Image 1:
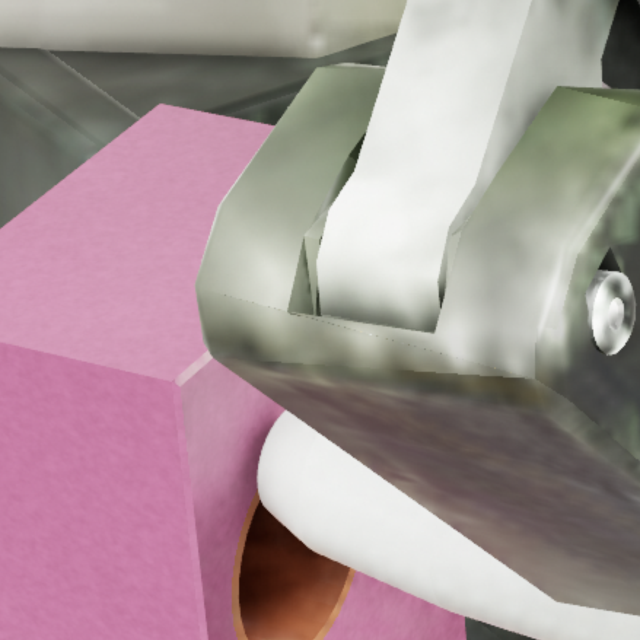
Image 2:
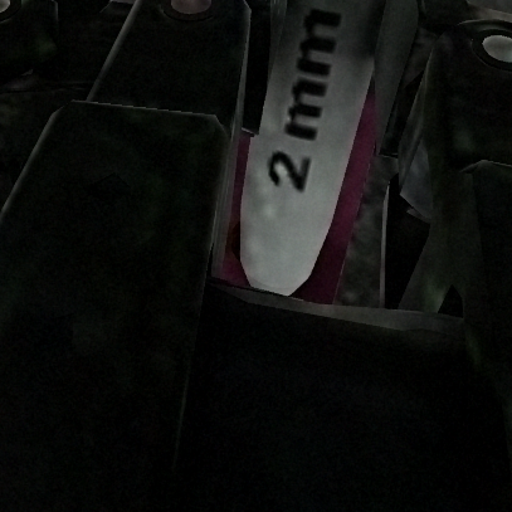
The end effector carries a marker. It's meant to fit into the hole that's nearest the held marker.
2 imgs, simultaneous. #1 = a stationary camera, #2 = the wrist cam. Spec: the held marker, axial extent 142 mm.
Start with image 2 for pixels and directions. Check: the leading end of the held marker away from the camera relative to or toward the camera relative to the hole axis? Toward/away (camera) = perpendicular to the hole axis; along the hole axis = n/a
Toward

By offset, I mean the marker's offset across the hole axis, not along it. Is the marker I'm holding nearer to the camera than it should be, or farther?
It's nearer than it should be.

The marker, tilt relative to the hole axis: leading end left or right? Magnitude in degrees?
0°

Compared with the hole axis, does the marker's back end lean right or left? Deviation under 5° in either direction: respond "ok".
ok

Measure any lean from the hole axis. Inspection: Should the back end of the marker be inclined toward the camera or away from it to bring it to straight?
The back end should be inclined 3° toward the camera.
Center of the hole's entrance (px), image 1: [299, 550]
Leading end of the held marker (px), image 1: [284, 456]
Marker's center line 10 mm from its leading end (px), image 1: [379, 483]
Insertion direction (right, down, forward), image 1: [-0.85, -0.23, 0.47]
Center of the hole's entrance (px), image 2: [275, 243]
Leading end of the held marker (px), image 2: [272, 281]
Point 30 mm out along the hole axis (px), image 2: [292, 142]
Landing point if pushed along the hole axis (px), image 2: [271, 284]
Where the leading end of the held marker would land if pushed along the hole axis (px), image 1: [274, 454]

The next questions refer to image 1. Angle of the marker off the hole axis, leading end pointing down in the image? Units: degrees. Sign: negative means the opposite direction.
-2
